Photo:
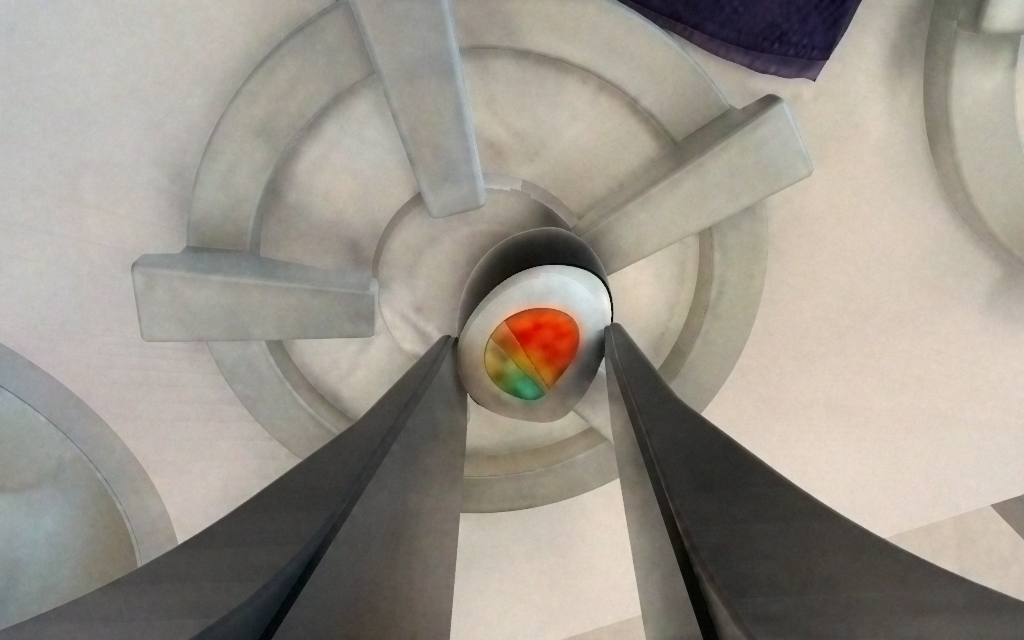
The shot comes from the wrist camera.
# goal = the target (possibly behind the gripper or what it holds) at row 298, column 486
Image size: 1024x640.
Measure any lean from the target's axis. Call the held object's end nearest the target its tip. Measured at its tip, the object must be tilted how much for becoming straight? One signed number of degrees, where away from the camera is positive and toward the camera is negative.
-5°
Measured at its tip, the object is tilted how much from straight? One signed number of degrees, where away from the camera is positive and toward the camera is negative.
+5°
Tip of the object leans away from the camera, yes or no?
Yes
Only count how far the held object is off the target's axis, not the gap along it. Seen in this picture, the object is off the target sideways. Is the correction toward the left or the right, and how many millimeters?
Toward the left, 9 mm
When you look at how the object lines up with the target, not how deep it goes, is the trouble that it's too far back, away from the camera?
No
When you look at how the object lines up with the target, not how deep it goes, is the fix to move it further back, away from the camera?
Yes
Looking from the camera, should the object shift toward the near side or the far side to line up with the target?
Far side
